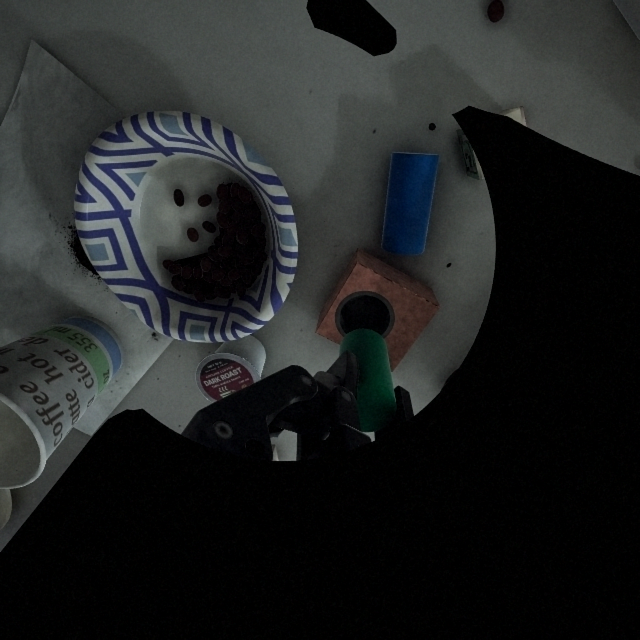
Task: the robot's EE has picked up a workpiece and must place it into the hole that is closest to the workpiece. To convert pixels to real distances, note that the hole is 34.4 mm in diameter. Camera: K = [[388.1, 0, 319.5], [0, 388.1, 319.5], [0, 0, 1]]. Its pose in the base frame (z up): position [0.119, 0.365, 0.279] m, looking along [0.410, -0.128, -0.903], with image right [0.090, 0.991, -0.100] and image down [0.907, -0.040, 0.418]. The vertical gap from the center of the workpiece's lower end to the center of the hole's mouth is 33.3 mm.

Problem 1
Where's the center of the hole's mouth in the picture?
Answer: (364, 318)

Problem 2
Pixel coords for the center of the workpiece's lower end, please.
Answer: (363, 349)

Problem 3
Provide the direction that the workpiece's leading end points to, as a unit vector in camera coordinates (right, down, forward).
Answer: [0.08, -0.40, 0.91]

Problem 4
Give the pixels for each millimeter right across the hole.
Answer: 1.5

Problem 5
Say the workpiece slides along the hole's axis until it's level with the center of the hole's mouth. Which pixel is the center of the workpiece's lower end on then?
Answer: (363, 326)

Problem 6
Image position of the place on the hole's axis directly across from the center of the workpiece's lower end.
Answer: (364, 341)

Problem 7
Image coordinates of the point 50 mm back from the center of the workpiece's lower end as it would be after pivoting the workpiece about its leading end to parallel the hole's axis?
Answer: (363, 398)

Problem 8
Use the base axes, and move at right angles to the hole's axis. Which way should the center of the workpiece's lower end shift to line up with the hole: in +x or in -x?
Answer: -x

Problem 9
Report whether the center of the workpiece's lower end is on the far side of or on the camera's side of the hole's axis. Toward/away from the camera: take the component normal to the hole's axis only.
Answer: Far side

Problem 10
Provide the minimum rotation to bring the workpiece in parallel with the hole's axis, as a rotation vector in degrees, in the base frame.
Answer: [1, 1, 0]

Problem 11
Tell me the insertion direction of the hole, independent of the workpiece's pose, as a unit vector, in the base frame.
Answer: [0.00, 0.00, -1.00]

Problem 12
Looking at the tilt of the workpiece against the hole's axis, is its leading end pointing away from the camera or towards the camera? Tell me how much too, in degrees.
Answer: Away, 1°

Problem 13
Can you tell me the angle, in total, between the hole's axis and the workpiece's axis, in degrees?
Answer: 2°

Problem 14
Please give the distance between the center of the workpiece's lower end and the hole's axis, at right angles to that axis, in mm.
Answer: 5.5 mm
